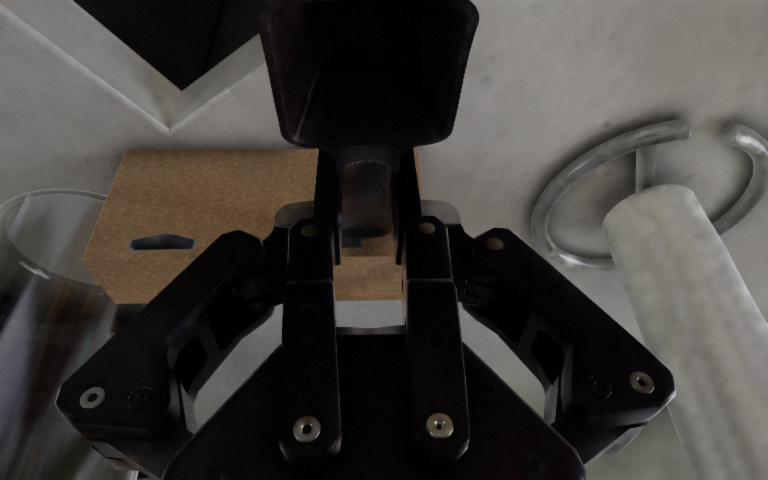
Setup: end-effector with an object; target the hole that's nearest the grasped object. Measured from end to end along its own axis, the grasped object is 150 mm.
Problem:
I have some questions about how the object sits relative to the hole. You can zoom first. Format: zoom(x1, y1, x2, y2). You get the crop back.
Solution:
zoom(220, 40, 480, 300)
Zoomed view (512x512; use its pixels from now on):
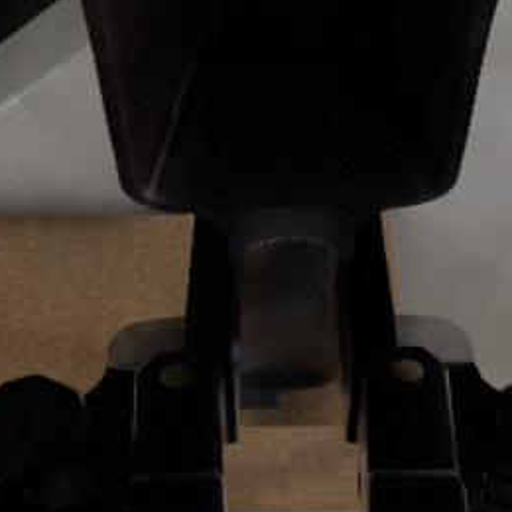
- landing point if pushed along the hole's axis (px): (282, 392)
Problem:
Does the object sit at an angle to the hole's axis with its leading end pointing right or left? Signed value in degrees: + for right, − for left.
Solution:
+1.0
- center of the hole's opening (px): (218, 394)
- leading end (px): (282, 386)
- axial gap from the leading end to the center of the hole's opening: 2.2 mm
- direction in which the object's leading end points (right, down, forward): [-0.03, 0.31, 0.95]
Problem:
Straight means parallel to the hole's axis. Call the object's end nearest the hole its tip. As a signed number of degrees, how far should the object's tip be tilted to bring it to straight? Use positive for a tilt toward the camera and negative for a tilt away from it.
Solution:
+19.0°
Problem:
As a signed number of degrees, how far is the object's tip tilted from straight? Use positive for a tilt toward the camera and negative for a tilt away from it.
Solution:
-19.0°
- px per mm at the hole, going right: 4.2
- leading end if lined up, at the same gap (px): (217, 388)
